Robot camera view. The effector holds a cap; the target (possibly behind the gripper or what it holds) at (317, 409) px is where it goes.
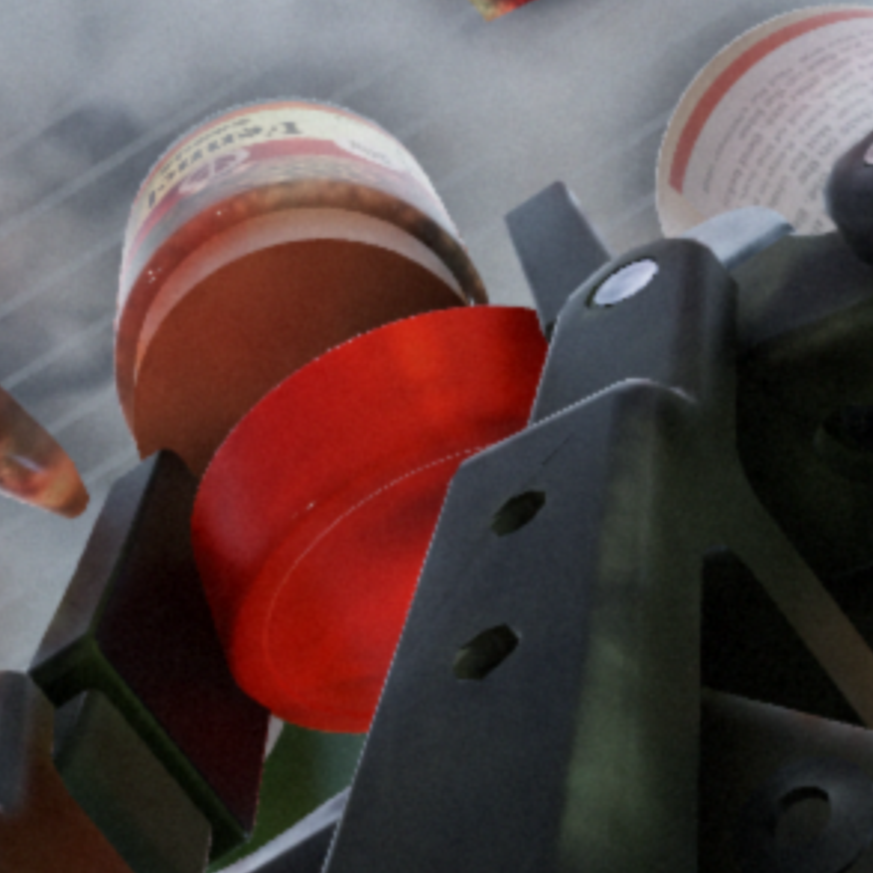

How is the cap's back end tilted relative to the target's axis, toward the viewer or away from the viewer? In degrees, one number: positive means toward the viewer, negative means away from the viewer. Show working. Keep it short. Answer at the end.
If it were straight, the cap would be seen about 33° from end-on
It's seen about 55° from end-on
Its back end leans 55 - 33 = 22° away from the viewer, so its leading end points toward the viewer
=> -22

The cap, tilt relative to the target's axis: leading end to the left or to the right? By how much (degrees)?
Left, 7 deg

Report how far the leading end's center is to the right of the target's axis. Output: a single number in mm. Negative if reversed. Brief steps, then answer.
Leading end at (415, 477), target at (317, 409)
Gap along the axis ≈ 16.8 mm
Pushed straight on, it lands at (389, 394)
Its miss has a component of 73.2 px to the right
Scale that way ≈ 9.24 px/mm
Offset = 73.2 / 9.24 = 7.9 mm
=> 7.9
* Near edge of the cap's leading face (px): (392, 319)
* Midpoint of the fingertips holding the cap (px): (388, 400)
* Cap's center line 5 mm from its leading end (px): (434, 518)
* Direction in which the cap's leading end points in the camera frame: [-0.30, -0.56, 0.77]
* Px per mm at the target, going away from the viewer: 8.3
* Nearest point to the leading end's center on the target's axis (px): (334, 494)
